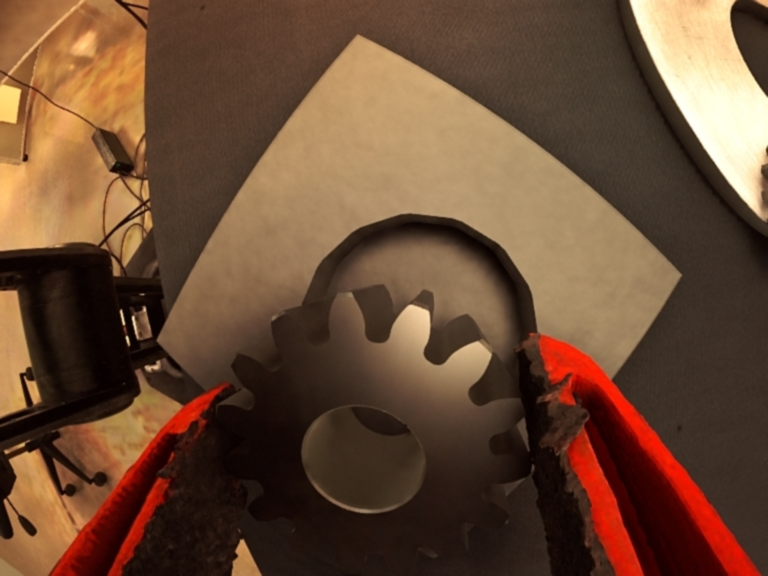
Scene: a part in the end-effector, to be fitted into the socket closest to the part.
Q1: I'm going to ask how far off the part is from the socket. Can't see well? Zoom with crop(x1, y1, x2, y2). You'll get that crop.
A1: crop(130, 106, 600, 576)
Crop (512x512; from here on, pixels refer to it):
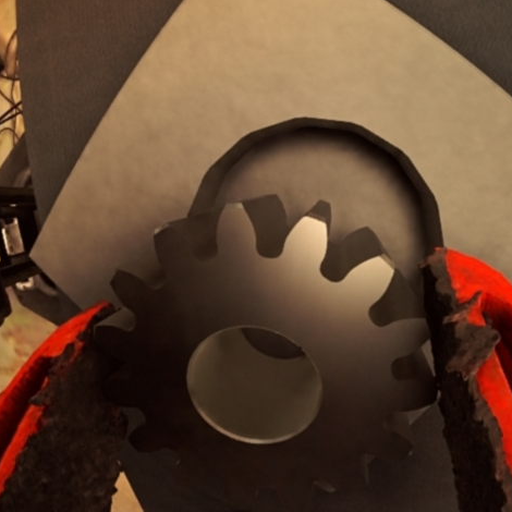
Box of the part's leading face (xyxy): [168, 194, 407, 420]

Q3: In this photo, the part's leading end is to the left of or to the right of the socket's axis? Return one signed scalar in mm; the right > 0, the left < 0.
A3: -0.7

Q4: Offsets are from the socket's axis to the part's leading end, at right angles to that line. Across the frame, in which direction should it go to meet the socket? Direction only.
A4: right
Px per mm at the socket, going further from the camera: 5.6
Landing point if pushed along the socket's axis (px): [286, 309]
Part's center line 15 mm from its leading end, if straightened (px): [267, 355]
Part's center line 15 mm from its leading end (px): [267, 353]
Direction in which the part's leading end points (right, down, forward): [0.15, -0.05, 0.99]

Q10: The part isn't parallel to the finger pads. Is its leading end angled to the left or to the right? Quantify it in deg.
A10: 0°

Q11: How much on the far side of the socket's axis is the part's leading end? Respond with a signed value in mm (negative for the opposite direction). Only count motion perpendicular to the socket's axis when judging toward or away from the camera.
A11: +11.6
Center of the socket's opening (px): [311, 252]
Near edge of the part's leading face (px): [325, 201]
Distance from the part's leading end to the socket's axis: 11.7 mm
